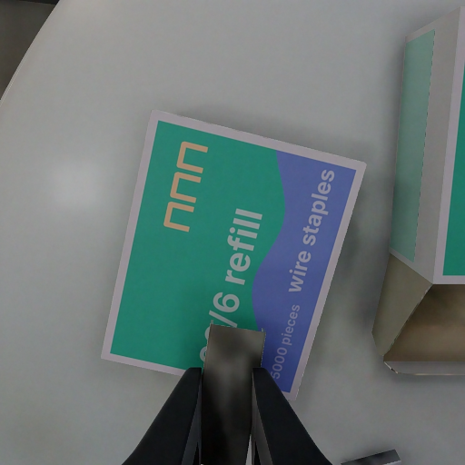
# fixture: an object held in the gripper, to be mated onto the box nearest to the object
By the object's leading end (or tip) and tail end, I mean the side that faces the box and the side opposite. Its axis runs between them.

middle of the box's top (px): x=228, y=265
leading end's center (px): x=227, y=388
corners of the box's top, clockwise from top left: x=150, y=107, x=369, y=162, x=296, y=402, x=99, y=359
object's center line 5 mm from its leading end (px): x=227, y=395
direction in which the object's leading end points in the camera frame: [-0.01, 0.04, 1.00]
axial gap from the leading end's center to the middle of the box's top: 15.6 mm
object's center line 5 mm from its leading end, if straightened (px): x=227, y=401
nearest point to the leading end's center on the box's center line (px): x=228, y=285
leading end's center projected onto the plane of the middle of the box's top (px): x=227, y=356
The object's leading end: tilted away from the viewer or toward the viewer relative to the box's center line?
away
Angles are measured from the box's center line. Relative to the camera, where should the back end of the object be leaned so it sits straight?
Away from the camera
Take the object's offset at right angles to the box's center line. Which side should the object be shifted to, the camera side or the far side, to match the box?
The camera side, 24.9 mm.
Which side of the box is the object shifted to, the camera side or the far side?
The far side, 24.9 mm.
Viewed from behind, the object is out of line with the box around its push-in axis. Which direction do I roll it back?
Clockwise
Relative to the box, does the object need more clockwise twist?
Yes.
